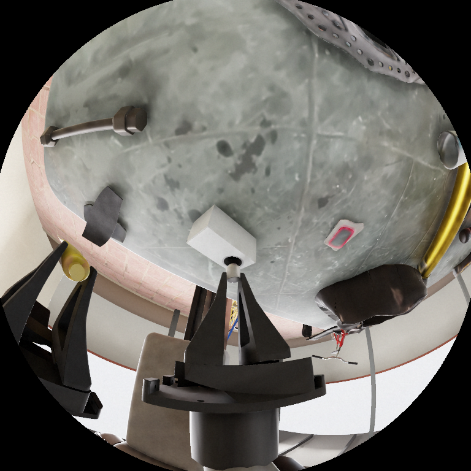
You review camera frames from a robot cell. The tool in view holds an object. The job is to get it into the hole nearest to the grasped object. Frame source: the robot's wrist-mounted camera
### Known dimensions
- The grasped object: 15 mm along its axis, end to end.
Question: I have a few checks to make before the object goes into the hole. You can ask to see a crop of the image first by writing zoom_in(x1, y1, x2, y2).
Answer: zoom_in(190, 220, 290, 320)
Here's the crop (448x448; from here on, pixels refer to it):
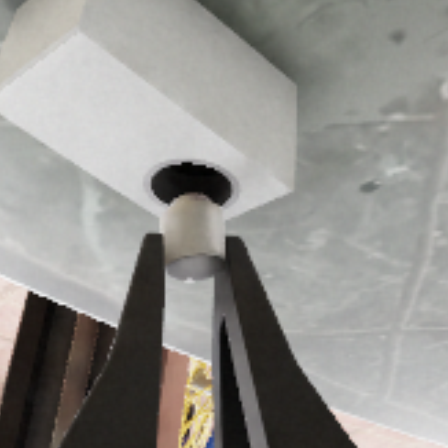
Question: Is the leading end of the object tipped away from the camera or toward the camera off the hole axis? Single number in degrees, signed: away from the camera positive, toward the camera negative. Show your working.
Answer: Leading end at (190, 203)
10 mm back along its center line: (195, 247)
If it were straight, that would be at (184, 247)
The difference has a component of 0.4 px away from the camera
At about 2.68 px/mm, that's 0.4 / 2.68 = 0.1 mm
Its rear end leans asin(0.1 / 10) = 1° that way, so its leading end points toward the camera
Answer: -1
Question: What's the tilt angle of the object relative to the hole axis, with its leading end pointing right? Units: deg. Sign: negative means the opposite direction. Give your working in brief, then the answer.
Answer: Leading end at (190, 203)
10 mm back along its center line: (195, 247)
If it were straight, that would be at (184, 247)
The difference has a component of 10.5 px right
At about 5.36 px/mm, that's 10.5 / 5.36 = 2.0 mm
Its rear end leans asin(2.0 / 10) = 12° that way, so its leading end points left
Answer: -12
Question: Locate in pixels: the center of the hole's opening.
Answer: (191, 188)
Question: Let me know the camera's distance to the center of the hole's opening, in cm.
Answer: 14.9 cm
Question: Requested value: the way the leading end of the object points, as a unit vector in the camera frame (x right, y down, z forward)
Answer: [-0.10, -0.74, 0.67]
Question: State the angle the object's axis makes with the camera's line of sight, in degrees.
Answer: 58°
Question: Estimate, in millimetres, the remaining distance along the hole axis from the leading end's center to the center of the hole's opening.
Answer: 3.9 mm
